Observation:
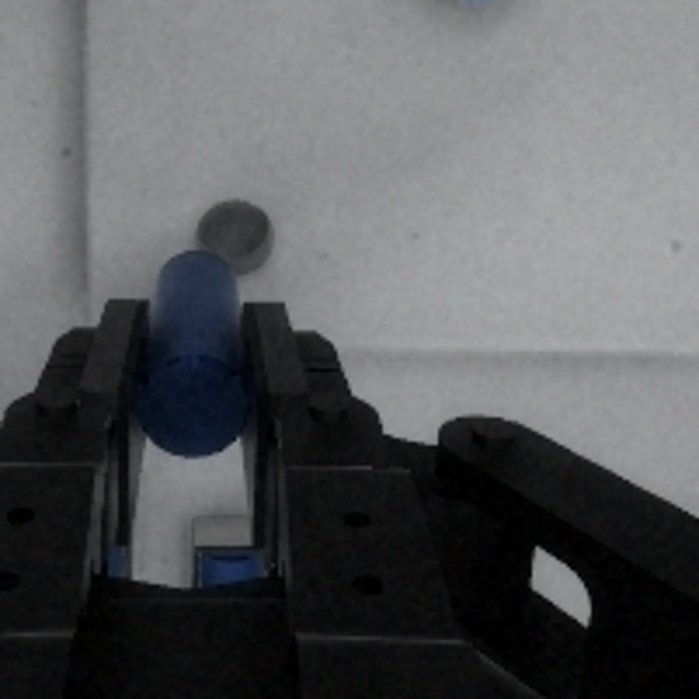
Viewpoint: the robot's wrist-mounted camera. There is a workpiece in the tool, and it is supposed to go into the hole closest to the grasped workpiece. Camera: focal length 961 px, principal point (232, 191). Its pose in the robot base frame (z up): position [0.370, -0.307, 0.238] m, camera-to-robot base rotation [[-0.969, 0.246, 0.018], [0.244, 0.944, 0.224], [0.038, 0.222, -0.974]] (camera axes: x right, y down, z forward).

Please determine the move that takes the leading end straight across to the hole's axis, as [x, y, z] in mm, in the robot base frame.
[-8.9, -1.6, 0.0]
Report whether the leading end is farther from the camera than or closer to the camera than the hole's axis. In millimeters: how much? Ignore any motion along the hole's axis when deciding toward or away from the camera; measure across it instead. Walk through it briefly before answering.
Leading end at (196, 288), hole at (235, 238)
Gap along the axis ≈ 22.2 mm
Pushed straight in, it lands at (196, 255)
Its miss has a component of 14.3 px farther from the camera
Scale that way ≈ 4.49 px/mm
Offset = 14.3 / 4.49 = 3.2 mm
Answer: farther, 3.2 mm
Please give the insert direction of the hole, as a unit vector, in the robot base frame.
[0.00, 0.00, -1.00]
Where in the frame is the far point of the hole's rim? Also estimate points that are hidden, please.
(237, 276)
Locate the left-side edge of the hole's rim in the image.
(195, 241)
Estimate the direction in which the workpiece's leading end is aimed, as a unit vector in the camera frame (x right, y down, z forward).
[-0.03, -0.24, 0.97]
